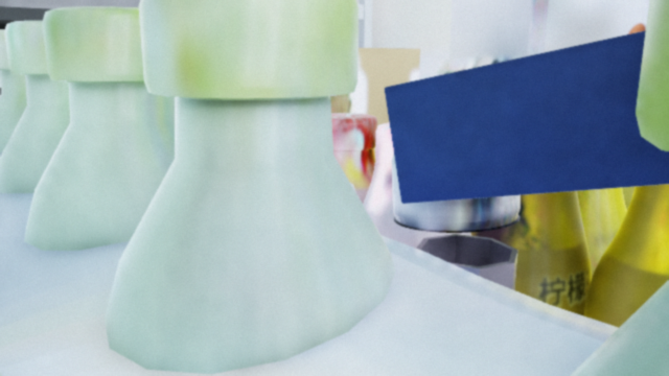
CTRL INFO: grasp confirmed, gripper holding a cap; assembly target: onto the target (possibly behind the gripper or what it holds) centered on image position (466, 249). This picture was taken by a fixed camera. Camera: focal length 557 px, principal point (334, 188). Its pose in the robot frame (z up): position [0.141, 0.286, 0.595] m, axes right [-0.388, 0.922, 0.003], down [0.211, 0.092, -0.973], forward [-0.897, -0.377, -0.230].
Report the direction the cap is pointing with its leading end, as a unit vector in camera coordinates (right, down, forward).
[0.06, 0.98, 0.17]
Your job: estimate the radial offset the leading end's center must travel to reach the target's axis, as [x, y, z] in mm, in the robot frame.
[1.0, 3.5, 0.0]
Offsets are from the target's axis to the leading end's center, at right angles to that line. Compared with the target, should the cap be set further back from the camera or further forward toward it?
Further forward
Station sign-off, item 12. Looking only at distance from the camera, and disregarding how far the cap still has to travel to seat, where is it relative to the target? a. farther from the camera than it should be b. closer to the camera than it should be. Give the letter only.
a
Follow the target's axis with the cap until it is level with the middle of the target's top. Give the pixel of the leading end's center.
(453, 246)
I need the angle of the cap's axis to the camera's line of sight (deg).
76.7
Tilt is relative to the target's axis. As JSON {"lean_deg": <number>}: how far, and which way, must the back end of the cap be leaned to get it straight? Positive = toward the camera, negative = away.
{"lean_deg": 2.4}
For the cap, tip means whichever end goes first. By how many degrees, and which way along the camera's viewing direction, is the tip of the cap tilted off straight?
2.4° toward the camera
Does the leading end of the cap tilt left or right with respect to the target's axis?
Right
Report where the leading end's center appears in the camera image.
(455, 217)
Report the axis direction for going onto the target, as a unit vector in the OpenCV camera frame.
[0.00, 0.97, 0.23]
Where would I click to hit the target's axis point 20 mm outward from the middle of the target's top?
(470, 174)
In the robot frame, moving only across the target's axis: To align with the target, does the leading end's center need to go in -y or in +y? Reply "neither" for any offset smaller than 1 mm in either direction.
+y
